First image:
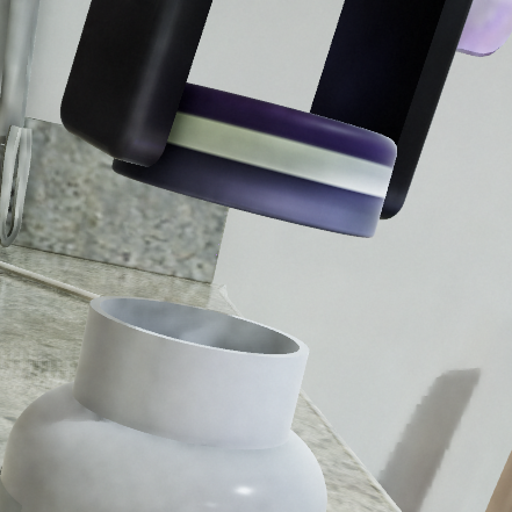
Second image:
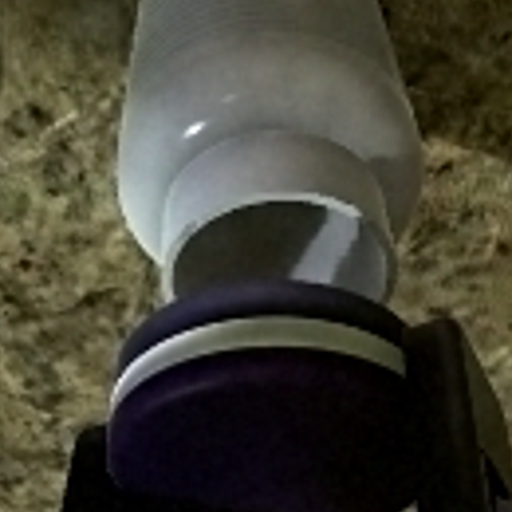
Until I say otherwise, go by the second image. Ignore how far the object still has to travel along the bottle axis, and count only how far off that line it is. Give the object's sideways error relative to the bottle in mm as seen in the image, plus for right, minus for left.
-2 mm
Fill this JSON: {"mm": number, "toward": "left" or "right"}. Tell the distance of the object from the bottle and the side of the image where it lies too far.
{"mm": 2, "toward": "left"}
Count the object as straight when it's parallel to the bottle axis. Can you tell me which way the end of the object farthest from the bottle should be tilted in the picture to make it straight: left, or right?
Right
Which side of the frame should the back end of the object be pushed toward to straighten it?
Right
